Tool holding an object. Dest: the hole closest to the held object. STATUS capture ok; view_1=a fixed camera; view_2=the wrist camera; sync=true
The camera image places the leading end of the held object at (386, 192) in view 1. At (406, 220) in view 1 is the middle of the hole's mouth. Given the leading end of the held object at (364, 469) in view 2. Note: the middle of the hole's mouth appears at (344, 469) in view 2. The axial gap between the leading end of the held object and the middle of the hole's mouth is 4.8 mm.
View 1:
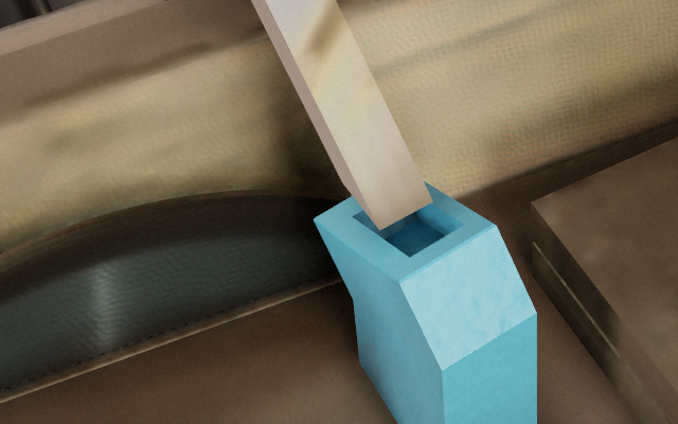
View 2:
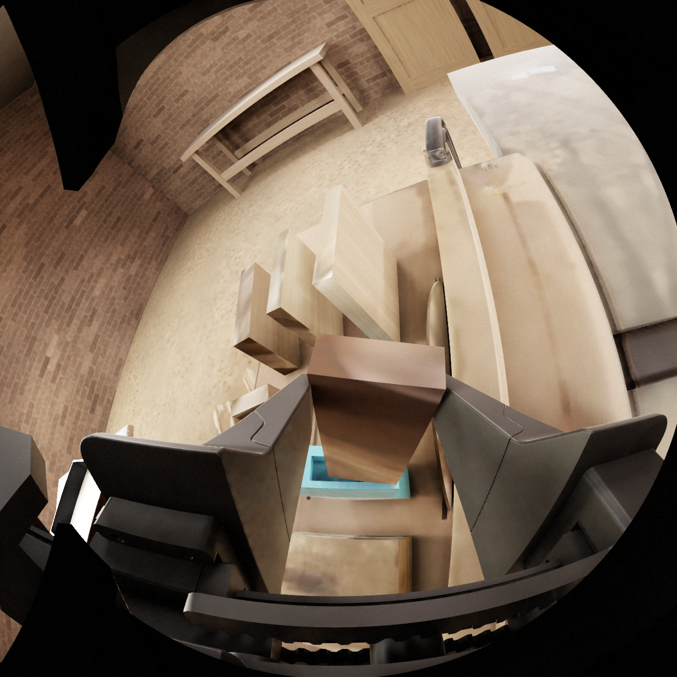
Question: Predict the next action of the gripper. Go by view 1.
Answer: Twist the object 7.4° counterclockwise, as seen from its back end. Move the object 1.6 mm right and 12.4 mm closer to the camera. Then slide it straight in.
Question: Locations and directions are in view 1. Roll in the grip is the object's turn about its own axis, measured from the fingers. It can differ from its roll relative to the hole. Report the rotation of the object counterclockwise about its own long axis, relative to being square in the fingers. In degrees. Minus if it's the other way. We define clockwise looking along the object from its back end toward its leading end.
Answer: -9.7
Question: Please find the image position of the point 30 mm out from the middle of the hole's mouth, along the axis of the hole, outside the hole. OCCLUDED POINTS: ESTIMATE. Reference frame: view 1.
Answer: (360, 125)
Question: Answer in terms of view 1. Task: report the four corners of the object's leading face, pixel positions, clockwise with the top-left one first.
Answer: (342, 183), (392, 156), (433, 201), (379, 230)
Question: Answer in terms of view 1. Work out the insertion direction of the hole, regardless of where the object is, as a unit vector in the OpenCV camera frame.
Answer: [0.41, 0.83, 0.38]
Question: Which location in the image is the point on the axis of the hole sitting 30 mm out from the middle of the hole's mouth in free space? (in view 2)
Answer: (343, 454)
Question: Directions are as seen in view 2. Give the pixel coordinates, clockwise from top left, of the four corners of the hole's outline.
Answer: (311, 455), (377, 457), (377, 481), (309, 480)
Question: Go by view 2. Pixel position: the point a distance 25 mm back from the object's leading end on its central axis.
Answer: (365, 456)
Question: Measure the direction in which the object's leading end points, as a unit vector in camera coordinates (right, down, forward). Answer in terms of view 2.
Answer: [0.03, 0.63, 0.77]
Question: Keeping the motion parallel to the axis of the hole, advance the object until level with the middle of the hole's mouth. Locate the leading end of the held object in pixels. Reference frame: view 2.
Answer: (363, 471)
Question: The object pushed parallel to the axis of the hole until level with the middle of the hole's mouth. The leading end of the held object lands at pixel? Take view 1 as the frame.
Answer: (393, 206)
